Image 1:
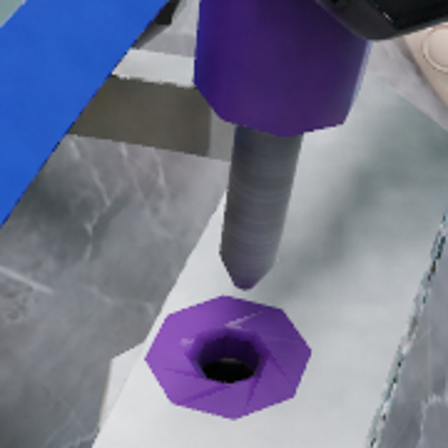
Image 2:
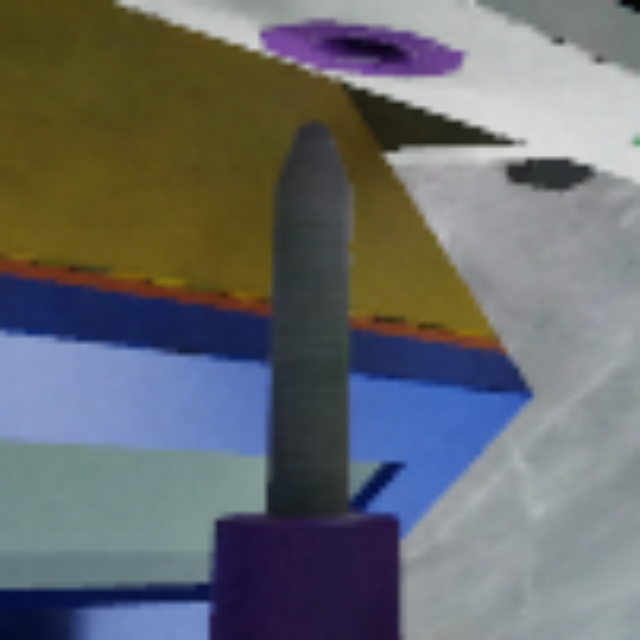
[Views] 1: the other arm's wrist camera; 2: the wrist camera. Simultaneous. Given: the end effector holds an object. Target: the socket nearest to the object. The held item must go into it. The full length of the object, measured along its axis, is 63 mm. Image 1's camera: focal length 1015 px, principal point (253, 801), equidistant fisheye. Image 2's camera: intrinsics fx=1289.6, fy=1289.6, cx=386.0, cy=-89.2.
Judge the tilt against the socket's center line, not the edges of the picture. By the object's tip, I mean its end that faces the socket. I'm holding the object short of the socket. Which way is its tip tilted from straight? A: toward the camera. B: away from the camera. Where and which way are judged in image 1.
B

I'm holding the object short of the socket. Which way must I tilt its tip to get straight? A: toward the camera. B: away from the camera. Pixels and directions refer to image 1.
A

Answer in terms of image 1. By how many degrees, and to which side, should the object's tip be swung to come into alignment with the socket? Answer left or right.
5 degrees, right

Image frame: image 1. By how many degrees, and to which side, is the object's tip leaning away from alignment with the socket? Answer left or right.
5 degrees, left

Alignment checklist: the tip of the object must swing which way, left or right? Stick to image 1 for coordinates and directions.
right

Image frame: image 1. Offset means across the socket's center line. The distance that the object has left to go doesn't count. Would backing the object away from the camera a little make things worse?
Yes

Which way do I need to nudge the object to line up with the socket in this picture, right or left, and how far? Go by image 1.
Left, 1.5 mm

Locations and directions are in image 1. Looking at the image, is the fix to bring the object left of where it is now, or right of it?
The fix is to bring it left.
